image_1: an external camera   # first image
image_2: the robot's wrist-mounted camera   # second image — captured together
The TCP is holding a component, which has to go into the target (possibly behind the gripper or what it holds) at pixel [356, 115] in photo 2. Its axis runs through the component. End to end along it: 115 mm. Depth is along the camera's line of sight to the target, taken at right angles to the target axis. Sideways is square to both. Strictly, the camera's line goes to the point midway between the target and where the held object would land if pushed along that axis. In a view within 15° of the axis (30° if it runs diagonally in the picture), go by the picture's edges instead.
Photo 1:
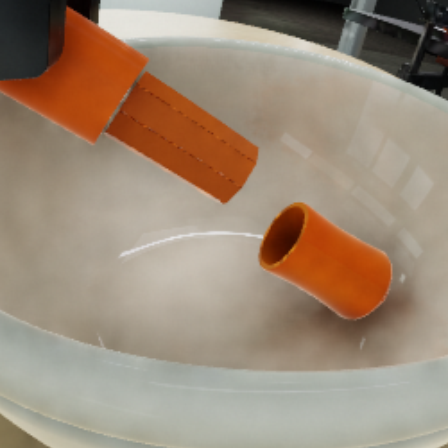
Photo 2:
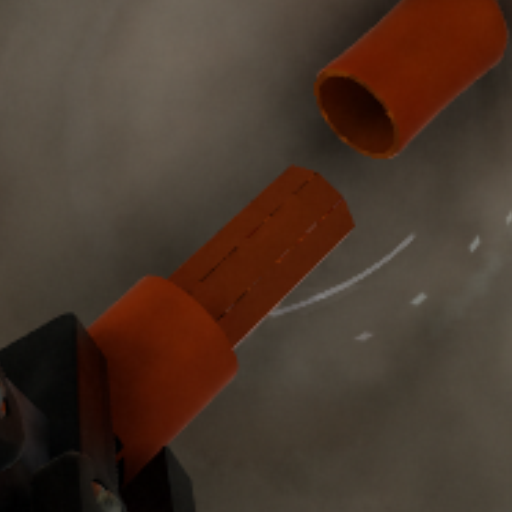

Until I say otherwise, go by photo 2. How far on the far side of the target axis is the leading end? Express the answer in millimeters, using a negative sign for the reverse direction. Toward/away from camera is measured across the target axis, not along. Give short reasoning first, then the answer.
Photo 2: leading end at [318, 202], target at [356, 115]
Photo 1: leading end at [237, 175], target at [282, 235]
Let g be the gap along the axis, d the offset away from photo 2's camera, and s the offset downward in photo 2
s ≈ 5.6 mm
In photo 2 it looks 12.5 mm out along the axis: 0.85 g + 0.53 d - 0.01 s = 12.5
In photo 1 it looks -5.4 mm across the axis (down is positive): 1.0 d - 0.01 s = -5.4
Solving: g = 18.1 mm, d = -5.3 mm
Final answer: -5.3

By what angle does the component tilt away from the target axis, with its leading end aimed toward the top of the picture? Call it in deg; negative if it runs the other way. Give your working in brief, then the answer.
Leading end at [318, 202]
30 mm back along its center line: [172, 341]
If it were straight, that would be at [171, 340]
The difference has a component of 1.6 px toward the bottom of the picture
At about 7.63 px/mm, that's 1.6 / 7.63 = 0.2 mm
Its rear end leans asin(0.2 / 30) = 0° that way
Final answer: 0
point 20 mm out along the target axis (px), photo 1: [208, 190]
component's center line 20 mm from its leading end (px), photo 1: [152, 120]
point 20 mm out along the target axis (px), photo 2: [270, 193]
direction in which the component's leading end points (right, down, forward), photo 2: [0.64, -0.57, 0.51]
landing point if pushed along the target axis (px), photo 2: [395, 129]
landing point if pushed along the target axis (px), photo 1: [305, 219]
